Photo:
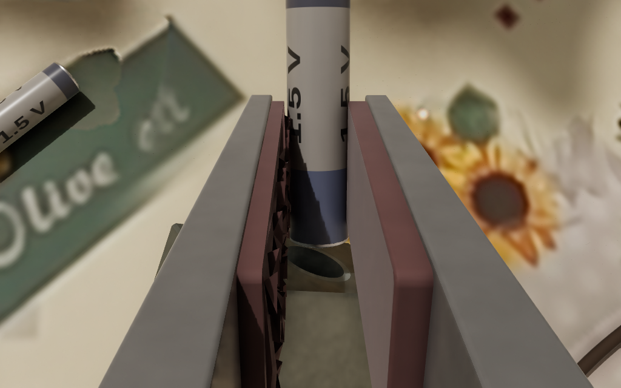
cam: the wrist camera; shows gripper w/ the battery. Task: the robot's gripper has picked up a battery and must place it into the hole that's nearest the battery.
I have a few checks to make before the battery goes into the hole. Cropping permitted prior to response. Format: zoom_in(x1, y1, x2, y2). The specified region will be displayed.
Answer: zoom_in(210, 20, 490, 300)
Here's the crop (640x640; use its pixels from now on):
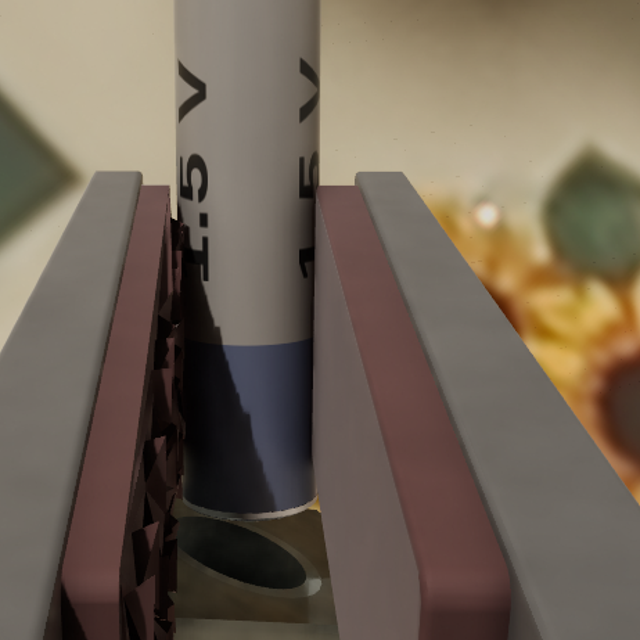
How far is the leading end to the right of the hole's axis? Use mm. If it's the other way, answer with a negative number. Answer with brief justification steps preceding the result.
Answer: Leading end at (249, 515), hole at (237, 551)
Gap along the axis ≈ 3.2 mm
Pushed straight in, it lands at (235, 552)
Its miss has a component of 2.2 px left
Scale that way ≈ 13.07 px/mm
Offset = 2.2 / 13.07 = 0.2 mm
=> -0.2
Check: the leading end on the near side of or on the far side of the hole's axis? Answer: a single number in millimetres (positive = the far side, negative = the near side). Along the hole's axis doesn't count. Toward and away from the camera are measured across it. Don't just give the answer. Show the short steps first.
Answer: Leading end at (249, 515), hole at (237, 551)
Gap along the axis ≈ 3.2 mm
Pushed straight in, it lands at (235, 552)
Its miss has a component of 1.7 px to the near side
Scale that way ≈ 4.57 px/mm
Offset = 1.7 / 4.57 = 0.4 mm
=> -0.4
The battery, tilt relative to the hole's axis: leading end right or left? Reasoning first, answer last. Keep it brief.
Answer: Leading end at (249, 515)
30 mm back along its center line: (247, 110)
If it were straight, that would be at (399, 138)
The difference has a component of 150.9 px left
At about 14.2 px/mm, that's 150.9 / 14.2 = 10.6 mm
Its rear end leans asin(10.6 / 30) = 21° that way, so its leading end points right
=> right
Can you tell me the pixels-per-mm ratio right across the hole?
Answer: 13.0
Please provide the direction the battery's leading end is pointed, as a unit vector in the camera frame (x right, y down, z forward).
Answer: [0.01, 0.97, 0.24]
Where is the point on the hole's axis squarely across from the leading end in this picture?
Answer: (252, 514)
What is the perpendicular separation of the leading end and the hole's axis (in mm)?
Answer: 0.4 mm
